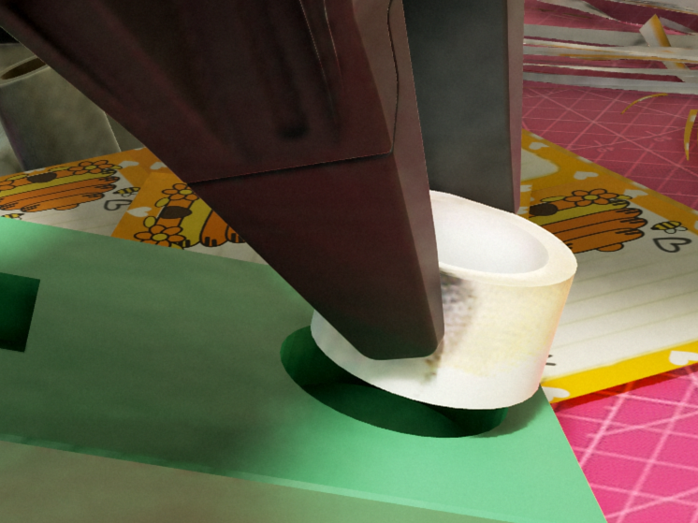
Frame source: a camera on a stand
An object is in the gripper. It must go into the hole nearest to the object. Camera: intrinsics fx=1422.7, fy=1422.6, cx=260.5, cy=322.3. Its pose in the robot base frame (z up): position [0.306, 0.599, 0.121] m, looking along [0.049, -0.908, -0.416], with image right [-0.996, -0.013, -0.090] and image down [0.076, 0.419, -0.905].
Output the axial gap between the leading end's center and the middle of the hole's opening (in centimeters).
0.61 cm
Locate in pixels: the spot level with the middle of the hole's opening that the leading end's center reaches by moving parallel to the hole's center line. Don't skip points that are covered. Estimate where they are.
x=414, y=385
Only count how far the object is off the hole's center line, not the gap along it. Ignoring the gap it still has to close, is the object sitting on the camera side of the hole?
Yes
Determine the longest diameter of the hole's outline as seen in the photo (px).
235 px
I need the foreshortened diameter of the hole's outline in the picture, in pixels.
99 px
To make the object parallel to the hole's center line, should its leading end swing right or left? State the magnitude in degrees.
Left, 0.7°
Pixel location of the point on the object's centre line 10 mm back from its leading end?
x=442, y=288
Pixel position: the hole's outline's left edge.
x=282, y=343
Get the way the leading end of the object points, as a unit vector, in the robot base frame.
[0.29, 0.00, -0.96]
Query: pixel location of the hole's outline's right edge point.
x=508, y=409
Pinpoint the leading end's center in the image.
x=424, y=349
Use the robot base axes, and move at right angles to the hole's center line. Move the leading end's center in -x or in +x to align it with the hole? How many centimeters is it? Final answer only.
+x, 0.29 cm
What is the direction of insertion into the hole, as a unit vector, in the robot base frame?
[0.30, 0.00, -0.95]
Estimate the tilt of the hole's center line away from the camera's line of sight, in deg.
65.0°
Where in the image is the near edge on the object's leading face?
x=411, y=398
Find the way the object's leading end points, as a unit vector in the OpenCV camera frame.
[-0.20, 0.89, 0.41]
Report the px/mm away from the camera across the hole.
2.8
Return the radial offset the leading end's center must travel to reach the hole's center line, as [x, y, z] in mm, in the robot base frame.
[2.9, -1.7, 0.9]
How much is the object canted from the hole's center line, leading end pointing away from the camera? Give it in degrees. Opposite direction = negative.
0.0
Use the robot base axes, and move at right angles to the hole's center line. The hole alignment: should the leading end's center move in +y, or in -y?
-y
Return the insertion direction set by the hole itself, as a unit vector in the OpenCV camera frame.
[-0.21, 0.89, 0.41]
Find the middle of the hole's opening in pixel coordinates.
x=394, y=376
